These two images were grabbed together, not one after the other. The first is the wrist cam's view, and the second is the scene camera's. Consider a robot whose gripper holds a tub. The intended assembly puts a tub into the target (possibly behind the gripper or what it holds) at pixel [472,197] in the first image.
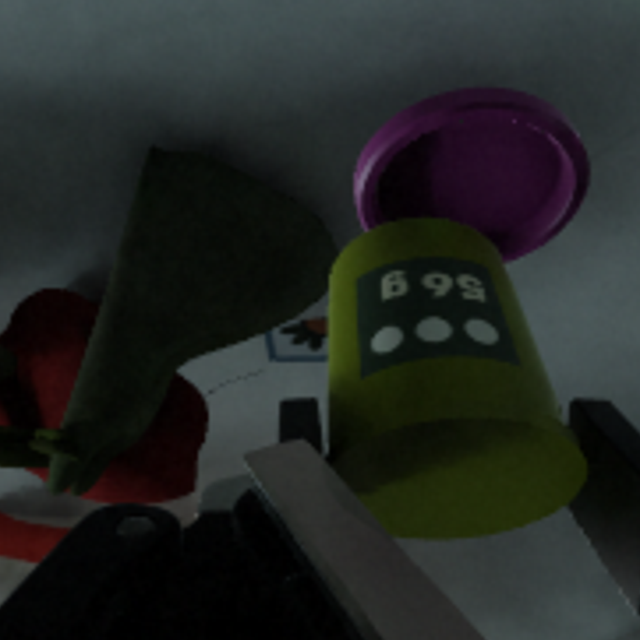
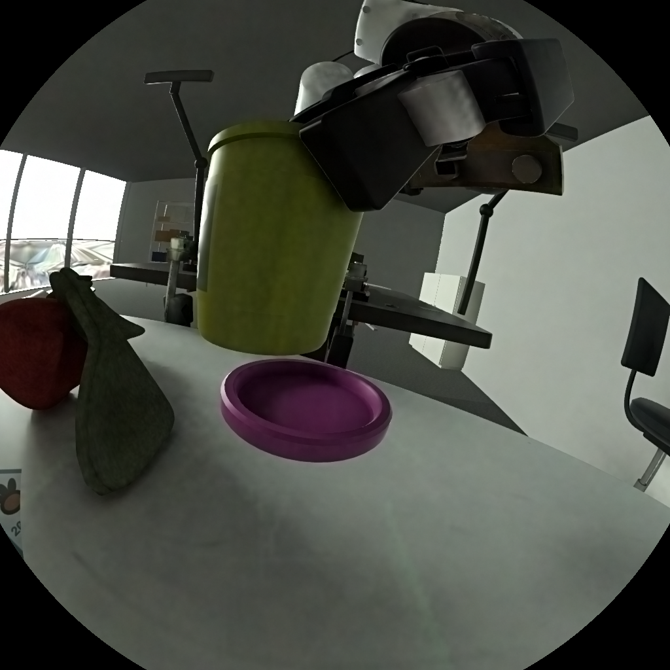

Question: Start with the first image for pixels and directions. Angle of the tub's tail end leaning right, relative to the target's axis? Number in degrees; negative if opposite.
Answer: -0.6

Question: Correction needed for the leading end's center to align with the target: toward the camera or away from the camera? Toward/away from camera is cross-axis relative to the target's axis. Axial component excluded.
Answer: toward

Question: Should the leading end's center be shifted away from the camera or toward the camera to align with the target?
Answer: toward

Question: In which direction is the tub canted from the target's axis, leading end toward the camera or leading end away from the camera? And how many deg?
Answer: toward, 0.9 degrees

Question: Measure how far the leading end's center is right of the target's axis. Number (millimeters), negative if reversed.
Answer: -14.7

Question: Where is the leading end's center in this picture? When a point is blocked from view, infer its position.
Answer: (415, 274)

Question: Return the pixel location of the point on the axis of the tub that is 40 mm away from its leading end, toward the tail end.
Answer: (436, 439)

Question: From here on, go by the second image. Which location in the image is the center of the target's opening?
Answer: (309, 388)

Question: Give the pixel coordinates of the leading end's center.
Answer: (261, 333)

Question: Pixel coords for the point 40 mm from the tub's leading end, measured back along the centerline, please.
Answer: (282, 194)

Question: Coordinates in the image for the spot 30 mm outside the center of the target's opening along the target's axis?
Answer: (327, 285)

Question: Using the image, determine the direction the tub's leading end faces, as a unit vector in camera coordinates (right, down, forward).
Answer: [-0.17, 0.96, 0.23]

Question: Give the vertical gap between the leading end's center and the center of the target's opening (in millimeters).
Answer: 13.1 mm

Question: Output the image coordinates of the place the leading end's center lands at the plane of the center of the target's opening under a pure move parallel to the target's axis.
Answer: (257, 375)

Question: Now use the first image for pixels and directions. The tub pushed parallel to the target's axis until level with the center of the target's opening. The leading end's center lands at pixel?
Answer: (409, 231)

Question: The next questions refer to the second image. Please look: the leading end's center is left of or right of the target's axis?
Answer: left

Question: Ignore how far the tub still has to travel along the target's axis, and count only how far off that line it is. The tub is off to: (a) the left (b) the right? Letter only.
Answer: a
